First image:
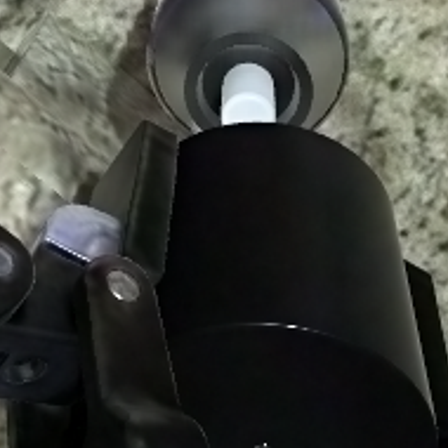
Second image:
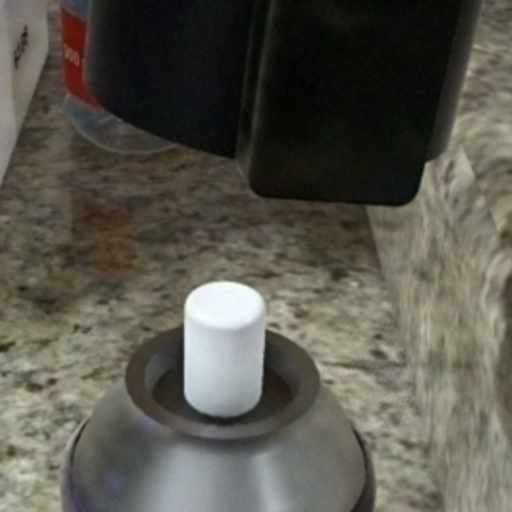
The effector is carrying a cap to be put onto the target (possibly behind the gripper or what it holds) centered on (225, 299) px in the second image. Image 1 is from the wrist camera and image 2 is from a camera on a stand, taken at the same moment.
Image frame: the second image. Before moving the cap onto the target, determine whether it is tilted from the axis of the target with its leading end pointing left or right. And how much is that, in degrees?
Left, 6°
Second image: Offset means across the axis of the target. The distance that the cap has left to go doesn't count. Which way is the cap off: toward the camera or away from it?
Away from the camera, 8.6 mm.
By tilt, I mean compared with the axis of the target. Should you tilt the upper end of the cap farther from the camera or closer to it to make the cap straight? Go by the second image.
closer
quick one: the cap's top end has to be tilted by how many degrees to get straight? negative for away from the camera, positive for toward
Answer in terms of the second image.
+7°
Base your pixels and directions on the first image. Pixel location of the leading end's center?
x=260, y=230
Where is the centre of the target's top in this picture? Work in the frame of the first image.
x=248, y=119
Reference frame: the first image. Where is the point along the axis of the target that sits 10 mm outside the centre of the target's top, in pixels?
x=247, y=141
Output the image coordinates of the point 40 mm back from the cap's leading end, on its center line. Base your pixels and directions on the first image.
x=263, y=413
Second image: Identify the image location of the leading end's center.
x=269, y=103
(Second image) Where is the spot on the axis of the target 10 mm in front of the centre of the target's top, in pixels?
x=228, y=239
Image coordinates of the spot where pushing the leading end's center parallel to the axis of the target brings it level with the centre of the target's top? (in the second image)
x=260, y=270
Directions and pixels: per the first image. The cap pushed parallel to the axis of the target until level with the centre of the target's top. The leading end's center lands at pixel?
x=258, y=159
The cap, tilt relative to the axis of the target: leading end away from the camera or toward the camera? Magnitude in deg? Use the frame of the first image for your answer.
Toward, 9°
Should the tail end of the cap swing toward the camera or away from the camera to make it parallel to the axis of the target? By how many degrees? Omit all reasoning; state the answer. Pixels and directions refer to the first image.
Toward, 9°
